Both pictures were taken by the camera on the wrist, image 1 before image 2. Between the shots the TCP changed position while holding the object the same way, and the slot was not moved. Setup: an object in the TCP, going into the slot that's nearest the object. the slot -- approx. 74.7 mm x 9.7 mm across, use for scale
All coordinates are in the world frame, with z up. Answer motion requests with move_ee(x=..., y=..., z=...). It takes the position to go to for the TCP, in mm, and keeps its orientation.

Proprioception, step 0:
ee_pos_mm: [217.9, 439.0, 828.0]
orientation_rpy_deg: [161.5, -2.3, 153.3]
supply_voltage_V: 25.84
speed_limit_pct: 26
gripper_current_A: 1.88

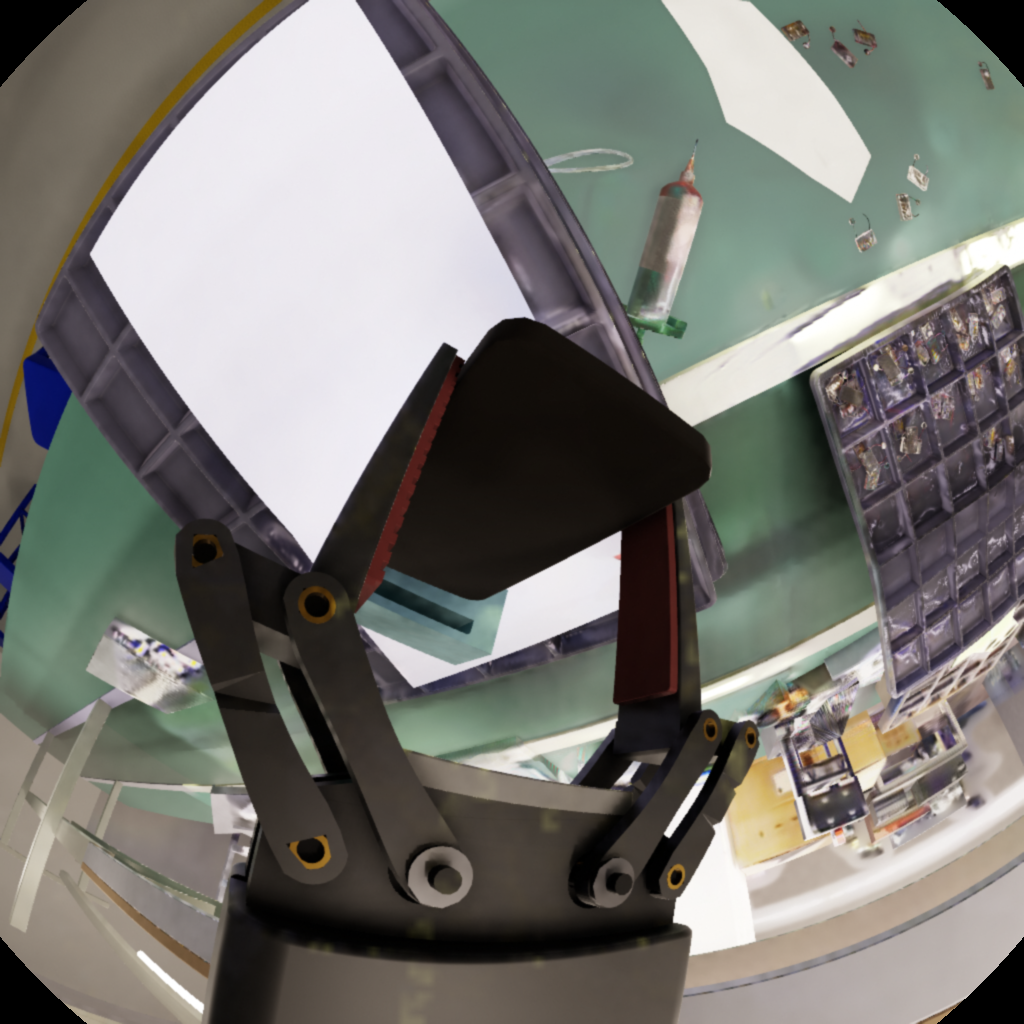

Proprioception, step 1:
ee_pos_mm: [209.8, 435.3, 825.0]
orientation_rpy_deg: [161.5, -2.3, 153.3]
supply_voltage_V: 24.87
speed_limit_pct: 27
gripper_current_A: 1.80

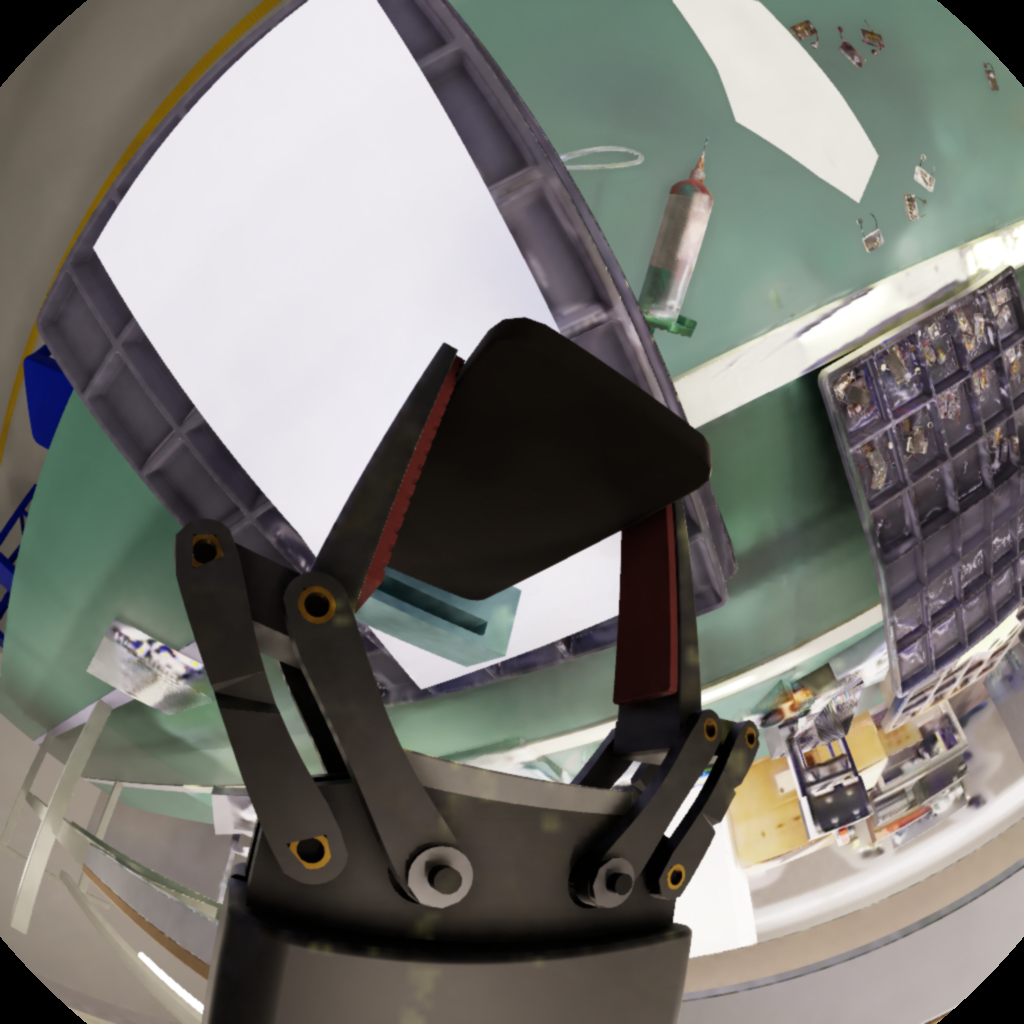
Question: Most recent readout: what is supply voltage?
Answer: 24.87 V
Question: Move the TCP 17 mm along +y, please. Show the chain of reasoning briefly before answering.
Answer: Now at [209.8, 435.3, 825.0]
Move by [0.0, 17.0, 0.0]
x: 209.8 + 0.0 = 209.8
y: 435.3 + 17.0 = 452.3
z: 825.0 + 0.0 = 825.0
Answer: move_ee(x=209.8, y=452.3, z=825.0)
